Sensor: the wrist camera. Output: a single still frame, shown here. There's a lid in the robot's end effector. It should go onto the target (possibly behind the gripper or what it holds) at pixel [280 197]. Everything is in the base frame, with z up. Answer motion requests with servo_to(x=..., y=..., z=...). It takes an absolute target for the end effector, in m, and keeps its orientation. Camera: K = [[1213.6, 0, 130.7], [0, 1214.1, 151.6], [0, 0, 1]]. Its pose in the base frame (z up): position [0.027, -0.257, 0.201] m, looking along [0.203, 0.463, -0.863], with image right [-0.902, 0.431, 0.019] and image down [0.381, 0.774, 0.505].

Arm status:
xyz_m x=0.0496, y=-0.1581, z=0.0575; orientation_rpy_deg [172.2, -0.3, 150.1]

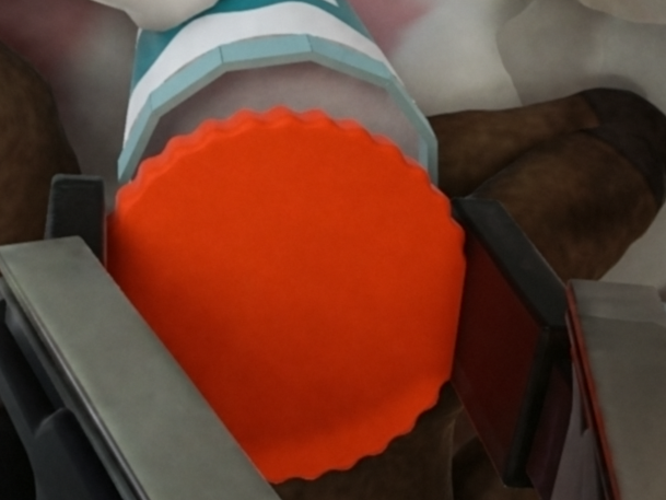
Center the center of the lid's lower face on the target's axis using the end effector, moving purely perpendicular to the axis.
servo_to(x=0.0445, y=-0.1654, z=0.0575)

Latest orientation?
[172.2, -0.3, 150.1]
